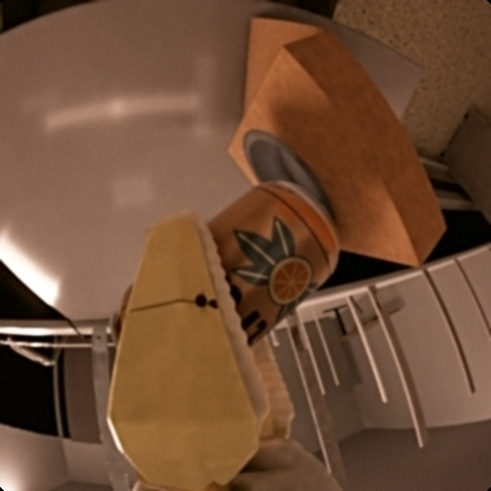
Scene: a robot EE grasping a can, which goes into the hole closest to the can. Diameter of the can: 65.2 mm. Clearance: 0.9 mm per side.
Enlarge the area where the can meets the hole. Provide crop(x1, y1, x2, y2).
crop(190, 130, 420, 360)
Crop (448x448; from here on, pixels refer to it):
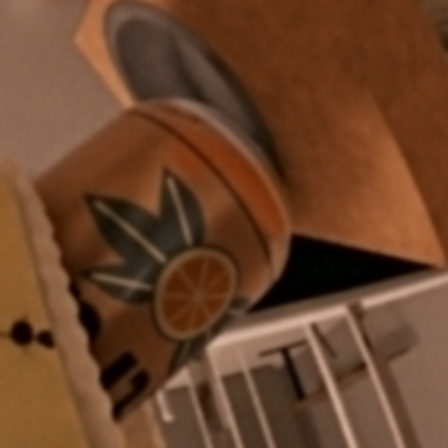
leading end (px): x=224, y=174
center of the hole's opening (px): x=184, y=111
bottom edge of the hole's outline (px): x=252, y=195
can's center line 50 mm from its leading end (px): x=94, y=285
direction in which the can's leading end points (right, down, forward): [0.76, -0.63, 0.17]
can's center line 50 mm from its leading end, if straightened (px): x=93, y=284
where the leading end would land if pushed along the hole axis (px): x=236, y=164

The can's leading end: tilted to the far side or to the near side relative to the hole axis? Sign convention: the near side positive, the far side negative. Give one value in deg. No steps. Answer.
-5

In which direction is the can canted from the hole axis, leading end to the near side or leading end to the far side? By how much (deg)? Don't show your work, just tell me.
far side, 5 degrees

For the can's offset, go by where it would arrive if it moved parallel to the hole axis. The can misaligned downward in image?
Yes

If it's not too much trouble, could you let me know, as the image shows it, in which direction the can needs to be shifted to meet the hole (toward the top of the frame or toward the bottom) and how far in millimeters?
Toward the top of the frame, 22 mm

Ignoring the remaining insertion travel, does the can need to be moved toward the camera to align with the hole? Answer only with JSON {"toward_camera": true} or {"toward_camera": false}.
{"toward_camera": false}

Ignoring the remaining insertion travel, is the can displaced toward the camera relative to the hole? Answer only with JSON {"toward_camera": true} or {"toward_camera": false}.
{"toward_camera": true}
